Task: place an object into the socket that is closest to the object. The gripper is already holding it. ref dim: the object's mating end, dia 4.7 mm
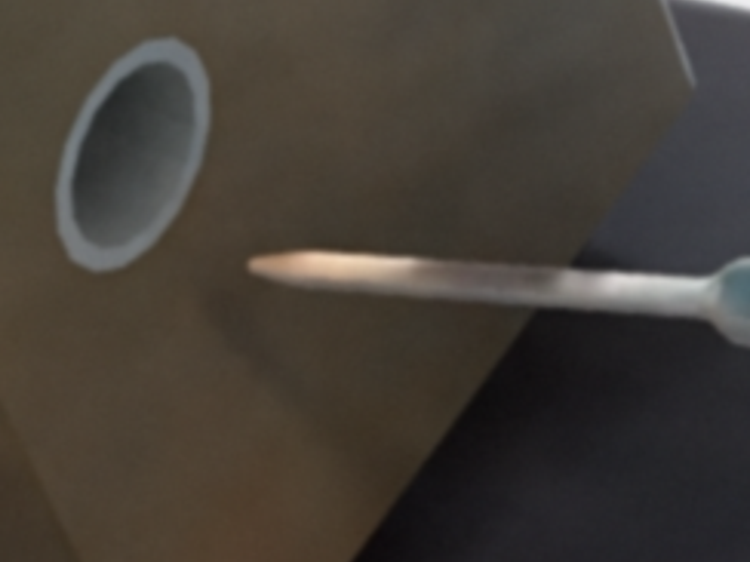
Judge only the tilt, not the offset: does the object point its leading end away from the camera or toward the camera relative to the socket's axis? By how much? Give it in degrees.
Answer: Toward, 9 degrees

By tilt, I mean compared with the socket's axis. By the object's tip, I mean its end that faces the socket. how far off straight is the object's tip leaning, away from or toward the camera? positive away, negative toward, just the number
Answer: -9°

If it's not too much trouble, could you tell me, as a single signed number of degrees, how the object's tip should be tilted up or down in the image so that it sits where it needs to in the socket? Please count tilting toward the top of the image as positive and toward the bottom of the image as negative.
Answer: +17°

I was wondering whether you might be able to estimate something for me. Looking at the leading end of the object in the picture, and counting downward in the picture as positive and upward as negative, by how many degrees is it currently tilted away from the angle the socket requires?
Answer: +17°

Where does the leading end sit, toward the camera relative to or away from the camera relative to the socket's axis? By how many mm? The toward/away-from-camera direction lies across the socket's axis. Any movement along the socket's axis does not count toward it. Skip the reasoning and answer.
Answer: Away, 7 mm

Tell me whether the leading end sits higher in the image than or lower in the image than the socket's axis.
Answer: Lower

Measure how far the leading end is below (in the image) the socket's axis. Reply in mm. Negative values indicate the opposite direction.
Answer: 3
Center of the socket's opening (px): [133, 155]
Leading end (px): [249, 265]
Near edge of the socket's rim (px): [83, 133]
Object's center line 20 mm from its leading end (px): [640, 293]
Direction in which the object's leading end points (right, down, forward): [-0.95, -0.08, 0.31]
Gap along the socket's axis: 4 mm
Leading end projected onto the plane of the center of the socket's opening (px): [184, 238]
